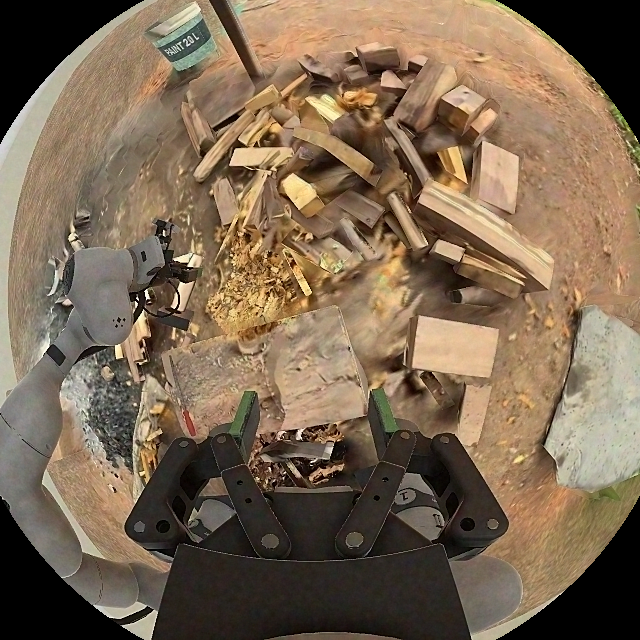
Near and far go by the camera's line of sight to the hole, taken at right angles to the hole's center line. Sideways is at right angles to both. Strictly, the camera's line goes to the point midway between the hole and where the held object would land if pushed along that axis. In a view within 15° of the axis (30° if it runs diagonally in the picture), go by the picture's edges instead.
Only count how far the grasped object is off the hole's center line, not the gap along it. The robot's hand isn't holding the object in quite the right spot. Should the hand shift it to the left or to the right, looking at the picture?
It should shift it to the left.
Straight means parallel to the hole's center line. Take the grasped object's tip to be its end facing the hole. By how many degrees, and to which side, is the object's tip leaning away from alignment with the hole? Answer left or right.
5 degrees, left
